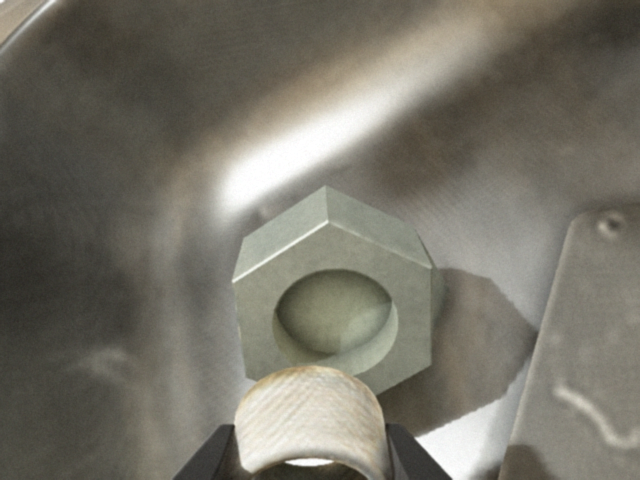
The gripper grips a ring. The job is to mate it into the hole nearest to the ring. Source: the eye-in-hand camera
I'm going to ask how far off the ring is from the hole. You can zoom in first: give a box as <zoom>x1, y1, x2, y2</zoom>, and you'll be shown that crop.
<zoom>160, 180, 460, 480</zoom>
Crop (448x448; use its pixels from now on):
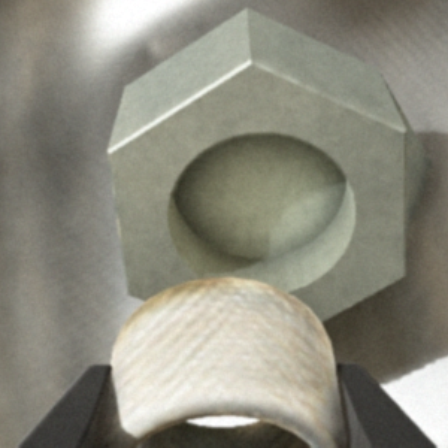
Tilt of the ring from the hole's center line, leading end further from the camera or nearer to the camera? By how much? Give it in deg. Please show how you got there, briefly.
If it were straight, the ring would be seen about 40° from end-on
It's seen about 45° from end-on
Its tail end leans 45 - 40 = 5° further from the camera, so its leading end points nearer to the camera
Final answer: Nearer, 5 deg
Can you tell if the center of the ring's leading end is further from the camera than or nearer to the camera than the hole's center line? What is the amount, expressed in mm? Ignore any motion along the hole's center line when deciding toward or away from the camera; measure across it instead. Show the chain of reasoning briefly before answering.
Leading end at [222, 361], hole at [261, 217]
Gap along the axis ≈ 35.8 mm
Pushed straight in, it lands at [223, 222]
Its miss has a component of 3.4 px further from the camera
Scale that way ≈ 5.06 px/mm
Offset = 3.4 / 5.06 = 0.7 mm
Final answer: Further, 0.7 mm
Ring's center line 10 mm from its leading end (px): [223, 421]
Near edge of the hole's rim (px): [259, 131]
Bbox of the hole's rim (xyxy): [167, 132, 355, 295]
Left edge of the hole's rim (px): [167, 220]
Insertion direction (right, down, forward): [-0.01, -0.38, 0.93]
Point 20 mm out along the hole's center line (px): [266, 286]
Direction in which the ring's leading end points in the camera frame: [-0.02, -0.46, 0.89]
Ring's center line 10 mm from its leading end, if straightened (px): [222, 416]
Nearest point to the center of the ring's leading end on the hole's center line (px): [272, 355]
